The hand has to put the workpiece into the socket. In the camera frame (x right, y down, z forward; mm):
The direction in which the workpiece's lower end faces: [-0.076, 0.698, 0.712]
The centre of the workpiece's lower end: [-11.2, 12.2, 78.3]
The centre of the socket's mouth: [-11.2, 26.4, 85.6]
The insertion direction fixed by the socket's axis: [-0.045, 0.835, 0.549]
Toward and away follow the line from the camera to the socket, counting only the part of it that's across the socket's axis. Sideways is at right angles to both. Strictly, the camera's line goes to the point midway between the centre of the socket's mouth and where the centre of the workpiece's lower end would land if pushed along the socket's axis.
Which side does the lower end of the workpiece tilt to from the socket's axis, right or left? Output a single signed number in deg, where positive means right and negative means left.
-0.1

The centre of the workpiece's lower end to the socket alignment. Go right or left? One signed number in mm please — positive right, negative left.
0.5

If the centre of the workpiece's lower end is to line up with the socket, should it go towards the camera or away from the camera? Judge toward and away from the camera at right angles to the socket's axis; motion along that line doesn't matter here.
towards

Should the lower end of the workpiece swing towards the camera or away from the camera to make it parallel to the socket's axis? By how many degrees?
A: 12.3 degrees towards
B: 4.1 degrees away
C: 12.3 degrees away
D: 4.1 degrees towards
A
